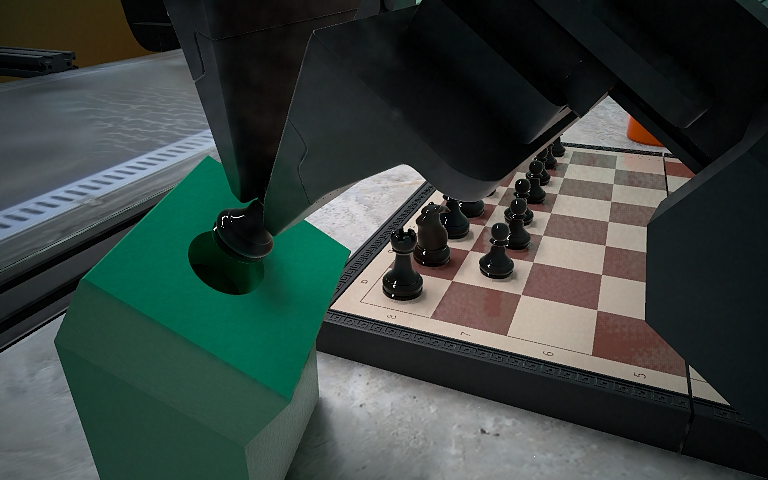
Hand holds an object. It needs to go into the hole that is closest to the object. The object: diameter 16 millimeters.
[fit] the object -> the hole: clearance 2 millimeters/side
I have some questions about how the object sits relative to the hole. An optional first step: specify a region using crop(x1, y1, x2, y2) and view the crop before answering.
crop(150, 150, 320, 320)
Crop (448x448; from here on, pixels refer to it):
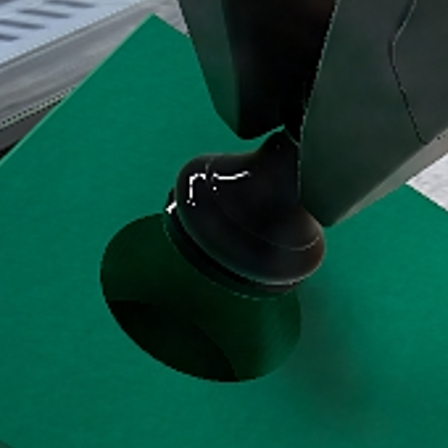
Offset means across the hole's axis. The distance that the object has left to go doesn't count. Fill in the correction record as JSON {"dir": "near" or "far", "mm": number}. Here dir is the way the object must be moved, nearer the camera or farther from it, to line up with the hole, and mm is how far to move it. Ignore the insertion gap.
{"dir": "near", "mm": 5.2}
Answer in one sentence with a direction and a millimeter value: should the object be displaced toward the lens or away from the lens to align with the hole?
It should be displaced 5.2 mm toward the lens.
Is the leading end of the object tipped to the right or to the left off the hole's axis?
left
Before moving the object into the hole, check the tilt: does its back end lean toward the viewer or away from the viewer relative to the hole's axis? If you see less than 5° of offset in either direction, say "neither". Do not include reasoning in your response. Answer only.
away
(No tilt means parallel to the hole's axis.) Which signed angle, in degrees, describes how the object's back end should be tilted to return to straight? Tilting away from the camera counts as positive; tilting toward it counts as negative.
-13.2°
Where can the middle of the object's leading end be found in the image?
(228, 246)
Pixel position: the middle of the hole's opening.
(204, 294)
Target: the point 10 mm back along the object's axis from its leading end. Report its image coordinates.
(284, 174)
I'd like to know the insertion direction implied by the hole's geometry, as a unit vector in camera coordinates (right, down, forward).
[-0.56, 0.61, 0.56]
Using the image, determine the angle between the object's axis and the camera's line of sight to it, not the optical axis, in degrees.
59.5
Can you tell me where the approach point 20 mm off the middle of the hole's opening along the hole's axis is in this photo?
(295, 161)
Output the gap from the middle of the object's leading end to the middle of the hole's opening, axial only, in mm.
1.9
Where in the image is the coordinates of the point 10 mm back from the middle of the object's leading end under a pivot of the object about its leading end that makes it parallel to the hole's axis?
(271, 182)
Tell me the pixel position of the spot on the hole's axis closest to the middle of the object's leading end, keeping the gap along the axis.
(212, 282)
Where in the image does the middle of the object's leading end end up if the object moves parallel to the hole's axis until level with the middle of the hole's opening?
(220, 258)
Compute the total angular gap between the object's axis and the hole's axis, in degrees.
13.7
